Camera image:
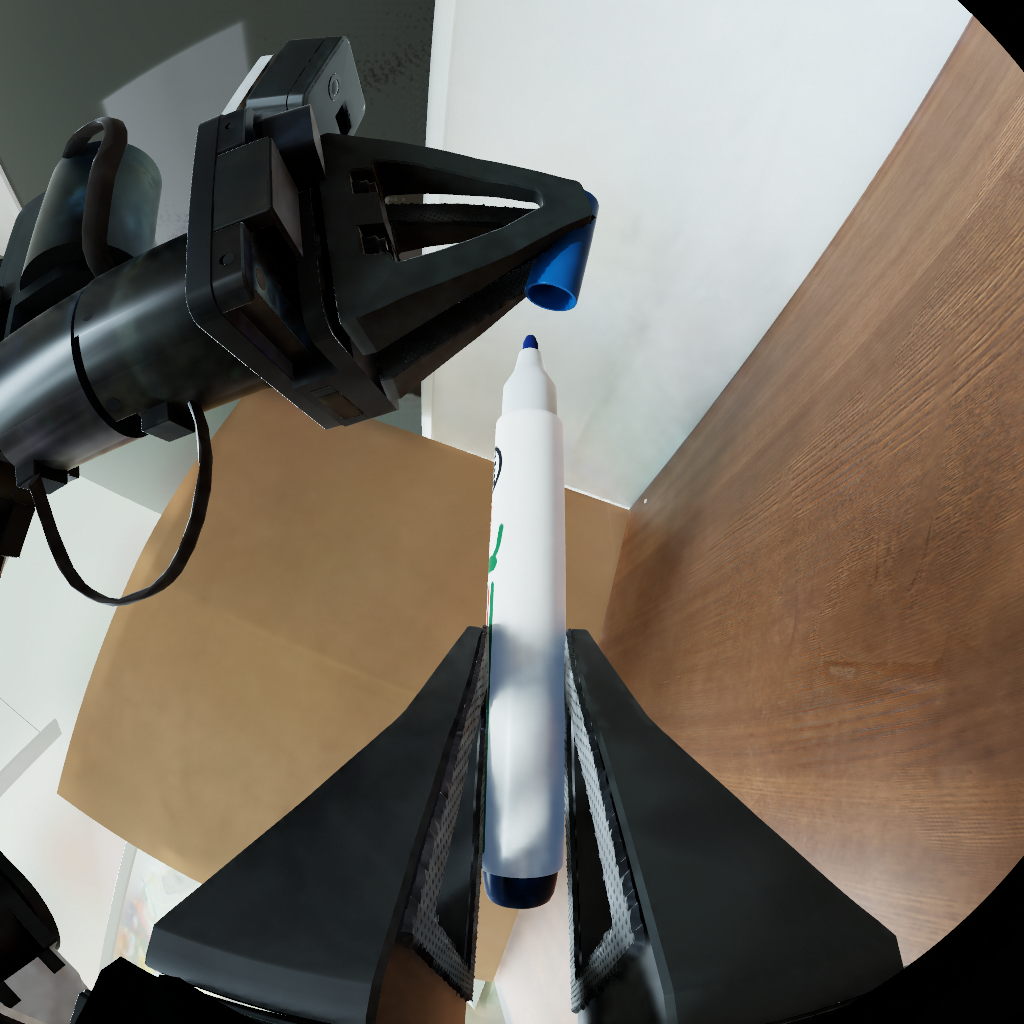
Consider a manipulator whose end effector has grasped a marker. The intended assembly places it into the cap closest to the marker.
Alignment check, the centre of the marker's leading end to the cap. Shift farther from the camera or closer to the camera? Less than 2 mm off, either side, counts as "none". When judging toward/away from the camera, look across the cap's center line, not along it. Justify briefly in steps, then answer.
Leading end at (530, 335), cap at (550, 297)
Gap along the axis ≈ 17.6 mm
Pushed straight in, it lands at (545, 281)
Its miss has a component of 14.6 px closer to the camera
Scale that way ≈ 1.8 px/mm
Offset = 14.6 / 1.8 = 8.1 mm
So: Farther
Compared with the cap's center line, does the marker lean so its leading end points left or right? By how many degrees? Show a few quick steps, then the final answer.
Leading end at (530, 335)
50 mm back along its center line: (528, 516)
If it were straight, that would be at (479, 523)
The difference has a component of 43.6 px right
At about 4.45 px/mm, that's 43.6 / 4.45 = 9.8 mm
Its tail end leans asin(9.8 / 50) = 11° that way, so its leading end points left
So: Left, 11°
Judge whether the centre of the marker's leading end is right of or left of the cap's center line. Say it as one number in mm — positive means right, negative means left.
-2.5
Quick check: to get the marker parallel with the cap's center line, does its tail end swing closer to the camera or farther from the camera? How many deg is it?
Farther, 17°
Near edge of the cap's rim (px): (554, 285)
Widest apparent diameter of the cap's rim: 47 px
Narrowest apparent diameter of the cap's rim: 23 px
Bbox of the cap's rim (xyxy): [527, 284, 573, 309]
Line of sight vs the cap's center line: 60°
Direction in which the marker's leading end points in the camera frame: [0.03, -0.93, 0.37]
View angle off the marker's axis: 49°
